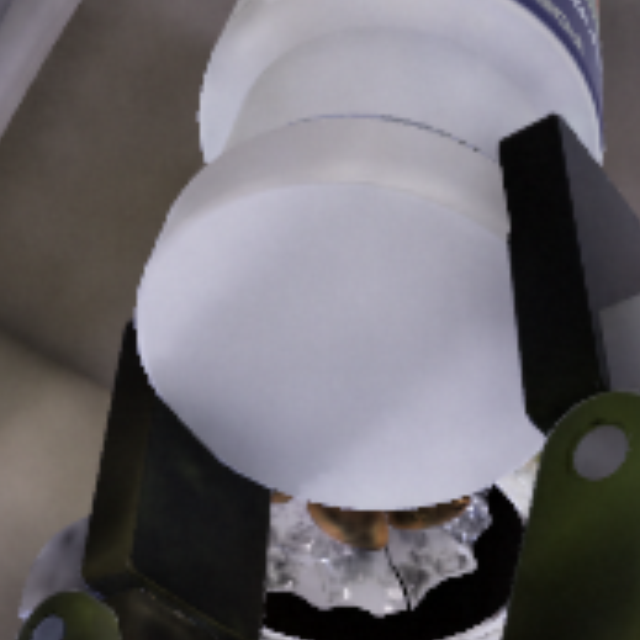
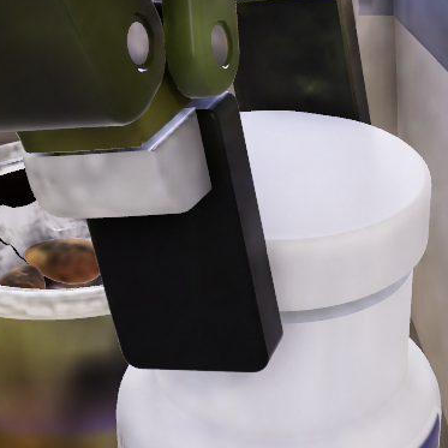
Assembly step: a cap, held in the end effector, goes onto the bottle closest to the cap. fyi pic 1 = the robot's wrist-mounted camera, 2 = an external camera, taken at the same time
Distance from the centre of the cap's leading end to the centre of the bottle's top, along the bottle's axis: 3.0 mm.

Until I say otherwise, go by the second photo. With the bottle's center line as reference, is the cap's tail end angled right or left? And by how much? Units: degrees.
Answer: 0.0°

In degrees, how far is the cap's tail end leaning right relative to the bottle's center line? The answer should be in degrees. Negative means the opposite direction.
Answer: 0.0

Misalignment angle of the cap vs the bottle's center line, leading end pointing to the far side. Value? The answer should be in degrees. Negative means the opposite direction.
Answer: 1.0

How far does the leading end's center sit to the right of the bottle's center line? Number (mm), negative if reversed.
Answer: -0.8

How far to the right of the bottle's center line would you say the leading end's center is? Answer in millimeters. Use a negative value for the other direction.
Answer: -0.8

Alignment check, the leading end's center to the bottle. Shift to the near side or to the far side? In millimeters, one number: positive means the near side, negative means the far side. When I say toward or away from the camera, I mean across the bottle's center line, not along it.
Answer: 1.5

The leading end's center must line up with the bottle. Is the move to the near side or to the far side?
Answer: near side
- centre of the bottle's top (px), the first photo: (370, 271)
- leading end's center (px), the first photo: (364, 300)
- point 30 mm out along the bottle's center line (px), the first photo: (327, 470)
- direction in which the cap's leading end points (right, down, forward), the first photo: [0.11, -0.49, 0.86]
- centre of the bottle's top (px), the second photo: (282, 249)
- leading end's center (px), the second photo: (277, 228)
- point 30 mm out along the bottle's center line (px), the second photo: (284, 66)
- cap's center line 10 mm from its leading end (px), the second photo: (278, 170)
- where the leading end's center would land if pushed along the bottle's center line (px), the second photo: (277, 245)
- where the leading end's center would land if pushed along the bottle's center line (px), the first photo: (368, 283)

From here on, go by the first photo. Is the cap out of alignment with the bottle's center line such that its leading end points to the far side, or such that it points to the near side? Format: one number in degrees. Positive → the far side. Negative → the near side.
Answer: 0.9

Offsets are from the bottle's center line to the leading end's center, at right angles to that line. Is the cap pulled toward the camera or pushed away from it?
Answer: pushed
